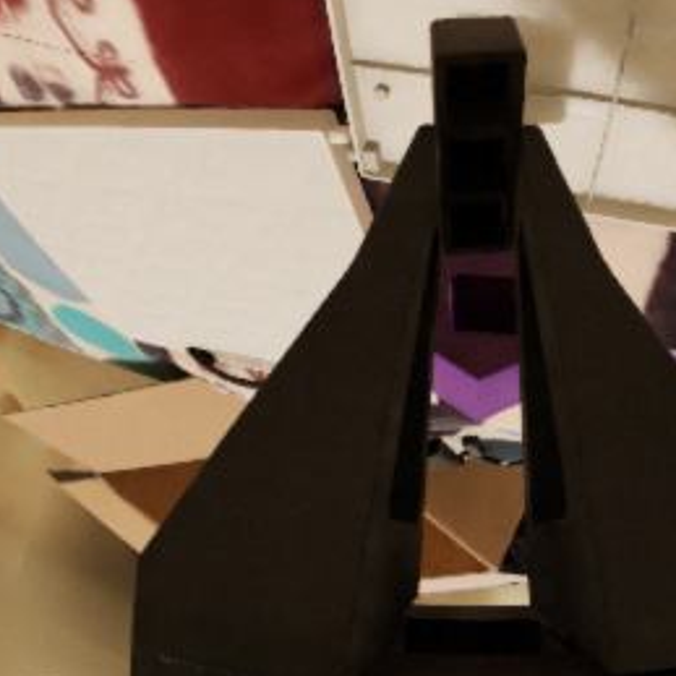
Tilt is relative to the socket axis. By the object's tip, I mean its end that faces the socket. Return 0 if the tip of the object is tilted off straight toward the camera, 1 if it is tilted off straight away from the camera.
0
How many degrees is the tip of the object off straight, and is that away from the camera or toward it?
8°, toward the camera
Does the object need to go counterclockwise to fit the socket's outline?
No
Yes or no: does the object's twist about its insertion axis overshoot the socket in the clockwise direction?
No
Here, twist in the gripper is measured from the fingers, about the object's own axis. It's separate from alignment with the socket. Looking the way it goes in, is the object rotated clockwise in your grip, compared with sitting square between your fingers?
No
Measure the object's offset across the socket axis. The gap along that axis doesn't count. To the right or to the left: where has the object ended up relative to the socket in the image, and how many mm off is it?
To the left, 2.3 mm
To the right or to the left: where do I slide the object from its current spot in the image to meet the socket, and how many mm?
To the right, 2.3 mm
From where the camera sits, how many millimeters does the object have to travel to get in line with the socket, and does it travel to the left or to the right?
2.3 mm, to the right
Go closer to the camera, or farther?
Farther.
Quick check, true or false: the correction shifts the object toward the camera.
False
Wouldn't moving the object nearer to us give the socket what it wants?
No
